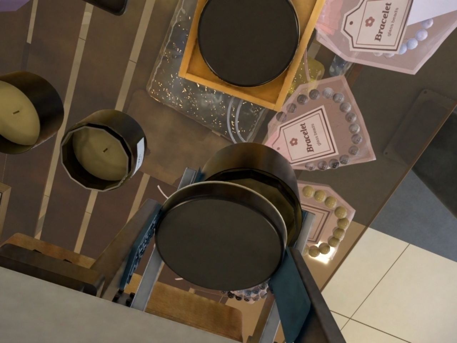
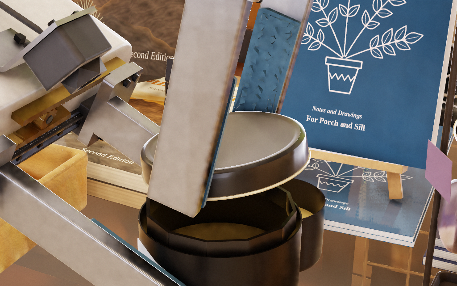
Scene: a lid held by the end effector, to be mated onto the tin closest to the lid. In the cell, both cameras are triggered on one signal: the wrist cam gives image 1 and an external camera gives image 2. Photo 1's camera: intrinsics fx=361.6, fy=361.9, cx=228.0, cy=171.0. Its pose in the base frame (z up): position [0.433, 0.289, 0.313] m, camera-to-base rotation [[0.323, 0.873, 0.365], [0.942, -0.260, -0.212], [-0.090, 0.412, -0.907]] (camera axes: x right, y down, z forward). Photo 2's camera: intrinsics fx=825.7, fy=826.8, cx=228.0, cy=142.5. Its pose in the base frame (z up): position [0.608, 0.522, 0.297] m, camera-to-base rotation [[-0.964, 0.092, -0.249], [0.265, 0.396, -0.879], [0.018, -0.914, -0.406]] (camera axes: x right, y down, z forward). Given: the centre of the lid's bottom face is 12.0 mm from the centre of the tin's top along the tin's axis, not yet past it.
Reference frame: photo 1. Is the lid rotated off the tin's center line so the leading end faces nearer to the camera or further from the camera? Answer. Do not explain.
nearer
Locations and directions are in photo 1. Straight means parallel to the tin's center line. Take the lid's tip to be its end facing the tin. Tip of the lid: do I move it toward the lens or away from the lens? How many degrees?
Away from the lens, 9°
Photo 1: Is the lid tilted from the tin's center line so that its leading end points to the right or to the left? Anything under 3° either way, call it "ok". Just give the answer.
ok
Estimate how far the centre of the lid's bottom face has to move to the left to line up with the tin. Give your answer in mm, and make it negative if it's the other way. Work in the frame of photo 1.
-11
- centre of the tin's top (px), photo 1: (243, 224)
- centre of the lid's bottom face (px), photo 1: (221, 234)
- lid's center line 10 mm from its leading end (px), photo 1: (218, 248)
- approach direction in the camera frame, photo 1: [0.09, -0.41, 0.91]
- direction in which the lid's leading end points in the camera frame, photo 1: [0.13, -0.54, 0.83]
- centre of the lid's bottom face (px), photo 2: (226, 163)
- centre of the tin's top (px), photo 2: (220, 203)
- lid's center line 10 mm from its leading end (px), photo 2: (222, 140)
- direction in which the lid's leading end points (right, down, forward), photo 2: [0.13, 0.92, 0.36]
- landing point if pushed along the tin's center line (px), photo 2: (225, 190)
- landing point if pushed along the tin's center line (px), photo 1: (223, 221)
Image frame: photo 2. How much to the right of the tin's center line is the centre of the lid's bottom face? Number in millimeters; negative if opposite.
+2
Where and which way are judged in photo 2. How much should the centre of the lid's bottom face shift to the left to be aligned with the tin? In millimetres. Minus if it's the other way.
+2
